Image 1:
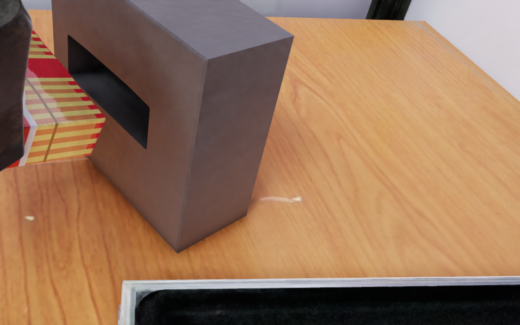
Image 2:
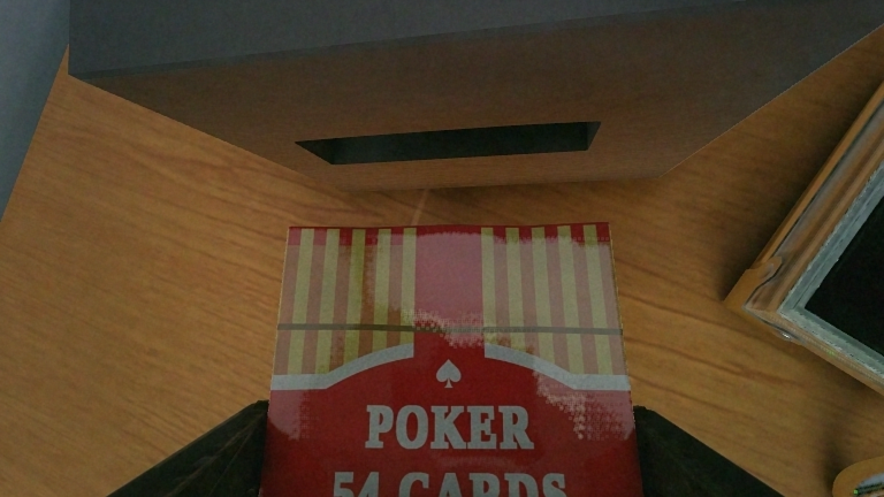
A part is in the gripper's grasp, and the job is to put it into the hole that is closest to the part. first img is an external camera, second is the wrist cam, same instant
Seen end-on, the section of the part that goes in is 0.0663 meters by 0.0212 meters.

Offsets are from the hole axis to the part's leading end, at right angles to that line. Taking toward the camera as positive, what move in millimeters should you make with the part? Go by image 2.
-9.2 mm
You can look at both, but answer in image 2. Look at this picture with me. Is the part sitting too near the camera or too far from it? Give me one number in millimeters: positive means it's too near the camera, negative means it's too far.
+9.2 mm
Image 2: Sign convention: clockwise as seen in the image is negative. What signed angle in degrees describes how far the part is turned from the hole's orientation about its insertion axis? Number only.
-9
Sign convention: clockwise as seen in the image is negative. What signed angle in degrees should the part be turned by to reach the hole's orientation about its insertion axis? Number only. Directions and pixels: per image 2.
9
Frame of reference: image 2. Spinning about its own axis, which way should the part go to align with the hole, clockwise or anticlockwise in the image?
It should go anticlockwise.
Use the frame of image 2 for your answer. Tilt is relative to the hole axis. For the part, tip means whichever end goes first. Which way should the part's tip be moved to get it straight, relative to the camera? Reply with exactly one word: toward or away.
toward
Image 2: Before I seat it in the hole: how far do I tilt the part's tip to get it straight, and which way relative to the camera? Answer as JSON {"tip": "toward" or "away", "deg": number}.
{"tip": "toward", "deg": 15}
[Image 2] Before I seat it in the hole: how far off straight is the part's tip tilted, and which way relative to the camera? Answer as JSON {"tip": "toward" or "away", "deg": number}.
{"tip": "away", "deg": 15}
